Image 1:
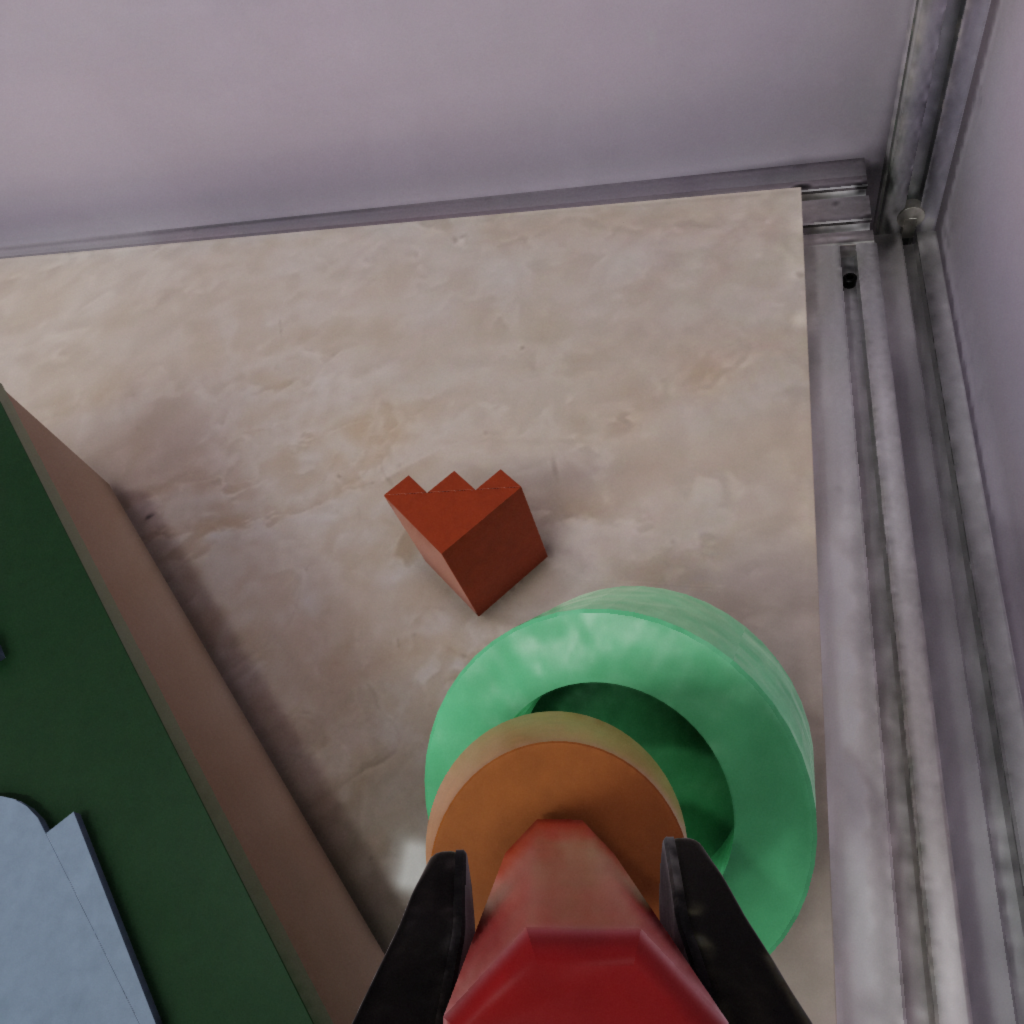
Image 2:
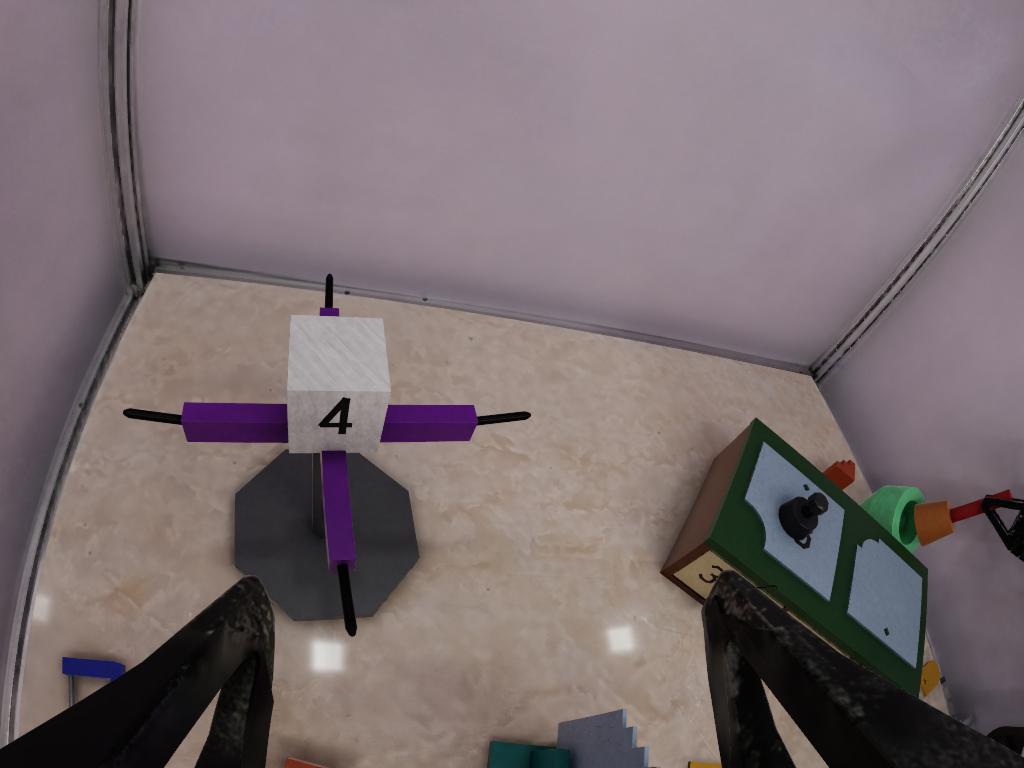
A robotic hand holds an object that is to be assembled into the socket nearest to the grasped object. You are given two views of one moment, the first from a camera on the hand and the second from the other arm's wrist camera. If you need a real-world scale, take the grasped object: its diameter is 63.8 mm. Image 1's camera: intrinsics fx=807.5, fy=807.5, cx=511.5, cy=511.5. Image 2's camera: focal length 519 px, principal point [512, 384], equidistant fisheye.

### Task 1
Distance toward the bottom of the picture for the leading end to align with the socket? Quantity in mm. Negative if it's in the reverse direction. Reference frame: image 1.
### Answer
-1.7
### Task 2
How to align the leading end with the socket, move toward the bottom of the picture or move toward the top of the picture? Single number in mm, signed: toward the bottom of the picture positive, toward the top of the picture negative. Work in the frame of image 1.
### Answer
-1.7
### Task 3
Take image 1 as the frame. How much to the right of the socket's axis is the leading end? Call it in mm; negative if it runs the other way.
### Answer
-6.7
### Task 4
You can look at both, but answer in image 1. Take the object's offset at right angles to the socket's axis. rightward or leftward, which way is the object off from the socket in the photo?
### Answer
leftward
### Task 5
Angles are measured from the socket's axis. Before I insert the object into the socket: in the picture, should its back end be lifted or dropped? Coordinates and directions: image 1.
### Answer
Dropped
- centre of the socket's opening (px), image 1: [604, 807]
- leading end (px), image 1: [555, 845]
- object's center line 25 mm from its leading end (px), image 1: [557, 858]
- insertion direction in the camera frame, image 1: [0.34, -0.03, 0.94]
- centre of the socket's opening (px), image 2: [910, 522]
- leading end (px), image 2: [919, 525]
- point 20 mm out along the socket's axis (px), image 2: [920, 523]
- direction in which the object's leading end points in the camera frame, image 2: [-0.54, 0.36, 0.76]
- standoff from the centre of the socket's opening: 22.6 mm
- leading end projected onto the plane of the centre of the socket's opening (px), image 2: [907, 524]
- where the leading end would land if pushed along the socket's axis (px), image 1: [579, 810]
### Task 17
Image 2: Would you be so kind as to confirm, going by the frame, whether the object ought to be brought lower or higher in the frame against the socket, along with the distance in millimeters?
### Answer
Higher, 2.5 mm
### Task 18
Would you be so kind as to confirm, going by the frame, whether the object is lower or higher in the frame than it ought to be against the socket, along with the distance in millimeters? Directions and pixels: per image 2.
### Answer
Lower, 2.5 mm
